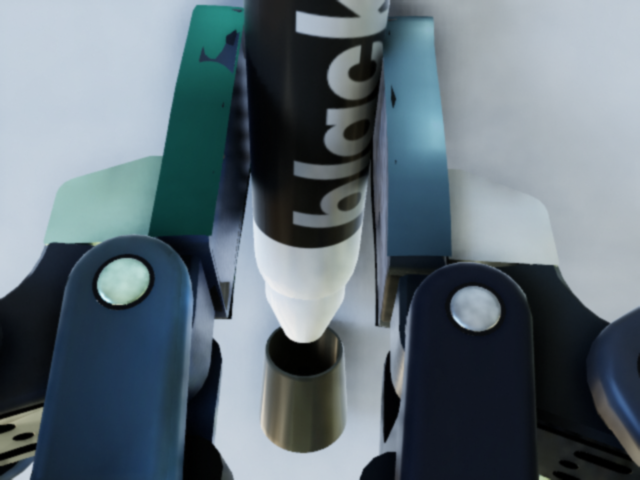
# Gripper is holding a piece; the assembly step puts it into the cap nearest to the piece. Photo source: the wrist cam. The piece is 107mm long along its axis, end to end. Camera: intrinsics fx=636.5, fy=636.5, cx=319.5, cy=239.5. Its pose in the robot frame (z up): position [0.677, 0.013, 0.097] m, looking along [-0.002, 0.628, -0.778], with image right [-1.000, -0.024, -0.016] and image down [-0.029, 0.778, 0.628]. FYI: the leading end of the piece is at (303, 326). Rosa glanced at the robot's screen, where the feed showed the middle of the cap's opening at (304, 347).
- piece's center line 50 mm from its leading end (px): (312, 92)
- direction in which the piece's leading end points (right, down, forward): [-0.04, 0.75, 0.66]
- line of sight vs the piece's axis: 41°
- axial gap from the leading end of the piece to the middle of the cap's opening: 8.5 mm
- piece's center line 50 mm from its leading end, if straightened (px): (306, 84)
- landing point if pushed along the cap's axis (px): (303, 356)

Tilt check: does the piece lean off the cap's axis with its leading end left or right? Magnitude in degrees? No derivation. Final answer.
left, 1°

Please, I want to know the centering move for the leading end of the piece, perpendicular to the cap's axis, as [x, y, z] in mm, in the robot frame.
[-0.1, 0.0, -2.2]

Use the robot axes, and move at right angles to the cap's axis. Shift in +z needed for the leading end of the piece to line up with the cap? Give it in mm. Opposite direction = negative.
-2.2

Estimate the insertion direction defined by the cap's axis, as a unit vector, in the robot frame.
[0.00, 1.00, 0.01]

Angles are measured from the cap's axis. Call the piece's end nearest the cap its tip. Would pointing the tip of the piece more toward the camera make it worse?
No

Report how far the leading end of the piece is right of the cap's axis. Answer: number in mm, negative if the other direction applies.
-0.2

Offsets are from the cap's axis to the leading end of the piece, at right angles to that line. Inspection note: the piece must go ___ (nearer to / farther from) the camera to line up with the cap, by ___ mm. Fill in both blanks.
Farther from, 2.2 mm

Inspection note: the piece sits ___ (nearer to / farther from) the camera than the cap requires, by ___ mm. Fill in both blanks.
Nearer to, 2.2 mm
